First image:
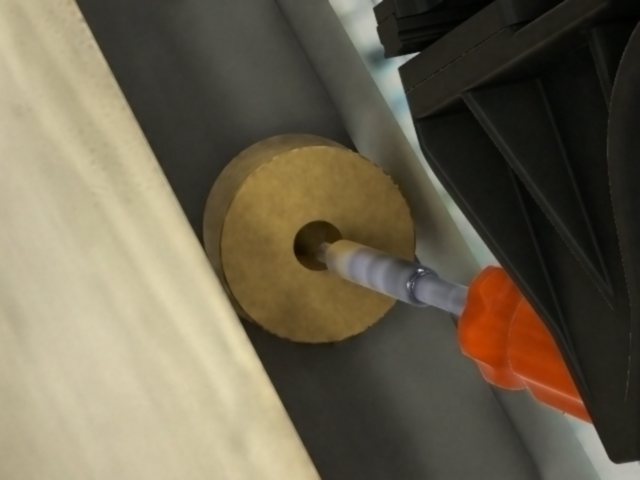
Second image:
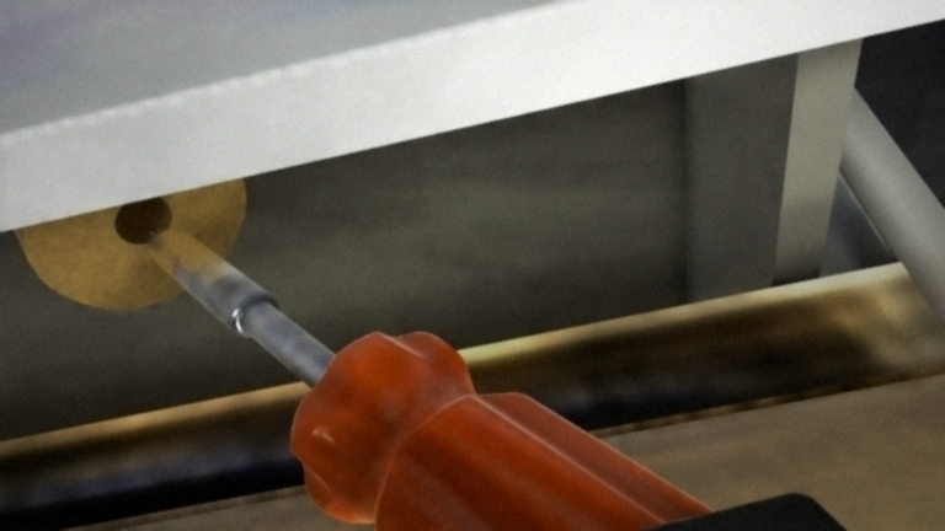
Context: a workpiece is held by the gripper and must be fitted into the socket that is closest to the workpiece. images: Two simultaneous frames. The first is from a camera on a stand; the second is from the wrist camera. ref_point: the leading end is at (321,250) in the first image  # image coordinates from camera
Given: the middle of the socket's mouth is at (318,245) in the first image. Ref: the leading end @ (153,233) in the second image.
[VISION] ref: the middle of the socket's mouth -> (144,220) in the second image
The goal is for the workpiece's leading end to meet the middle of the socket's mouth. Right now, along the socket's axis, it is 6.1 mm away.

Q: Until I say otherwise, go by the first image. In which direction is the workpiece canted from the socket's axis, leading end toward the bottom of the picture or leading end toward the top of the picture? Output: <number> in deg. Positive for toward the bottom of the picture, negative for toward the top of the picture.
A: -1
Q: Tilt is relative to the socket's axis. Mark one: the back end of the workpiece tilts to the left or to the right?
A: right
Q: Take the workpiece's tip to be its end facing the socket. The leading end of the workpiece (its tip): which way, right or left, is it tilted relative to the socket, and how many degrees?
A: Left, 15°
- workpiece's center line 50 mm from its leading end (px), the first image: (404,280)
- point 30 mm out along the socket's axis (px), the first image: (338,262)
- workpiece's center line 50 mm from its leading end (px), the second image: (234,298)
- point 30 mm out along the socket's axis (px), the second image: (188,283)
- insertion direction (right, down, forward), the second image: [-0.60, -0.52, 0.61]
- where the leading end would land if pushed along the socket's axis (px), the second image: (145,221)
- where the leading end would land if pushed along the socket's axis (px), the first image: (317,247)
